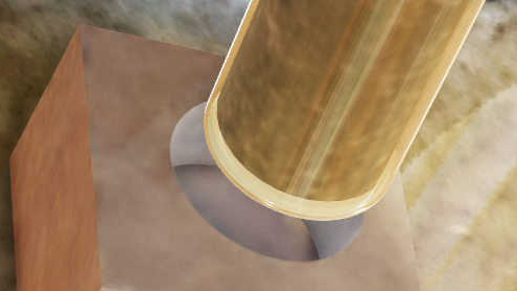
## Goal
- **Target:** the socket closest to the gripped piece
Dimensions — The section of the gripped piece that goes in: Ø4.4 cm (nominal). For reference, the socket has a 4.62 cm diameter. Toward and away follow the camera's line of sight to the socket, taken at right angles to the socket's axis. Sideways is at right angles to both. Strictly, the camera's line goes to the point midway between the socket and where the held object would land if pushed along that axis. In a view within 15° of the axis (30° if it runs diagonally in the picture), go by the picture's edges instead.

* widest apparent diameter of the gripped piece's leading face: 194 px
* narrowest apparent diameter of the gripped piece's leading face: 132 px
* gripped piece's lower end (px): (295, 150)

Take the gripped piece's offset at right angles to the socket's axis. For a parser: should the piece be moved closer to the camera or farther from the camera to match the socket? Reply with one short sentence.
It should be moved closer to the camera.
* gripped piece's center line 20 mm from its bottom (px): (324, 88)
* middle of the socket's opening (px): (268, 177)

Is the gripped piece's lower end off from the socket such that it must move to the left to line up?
yes

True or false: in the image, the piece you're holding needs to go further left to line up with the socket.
True
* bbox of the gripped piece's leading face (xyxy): [203, 78, 386, 224]
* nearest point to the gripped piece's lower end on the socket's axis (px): (275, 165)
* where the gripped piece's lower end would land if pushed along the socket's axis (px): (288, 162)

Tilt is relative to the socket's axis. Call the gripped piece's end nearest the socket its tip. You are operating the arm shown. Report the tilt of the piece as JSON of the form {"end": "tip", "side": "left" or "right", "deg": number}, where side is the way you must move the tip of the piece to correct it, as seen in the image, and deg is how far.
{"end": "tip", "side": "left", "deg": 5}

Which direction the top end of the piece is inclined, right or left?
It is inclined to the left.
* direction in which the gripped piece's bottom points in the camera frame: [-0.29, 0.64, 0.71]
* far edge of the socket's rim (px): (304, 119)
